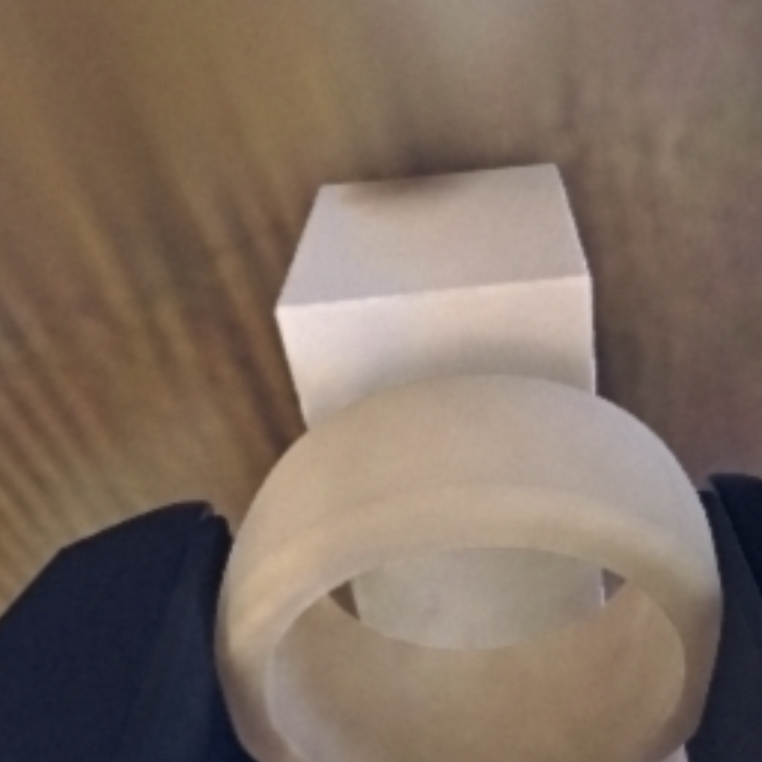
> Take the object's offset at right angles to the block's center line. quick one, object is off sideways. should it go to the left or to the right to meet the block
to the left

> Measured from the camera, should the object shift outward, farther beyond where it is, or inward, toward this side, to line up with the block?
Outward

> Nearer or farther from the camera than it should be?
nearer

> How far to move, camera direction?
8.0 mm away from the camera.
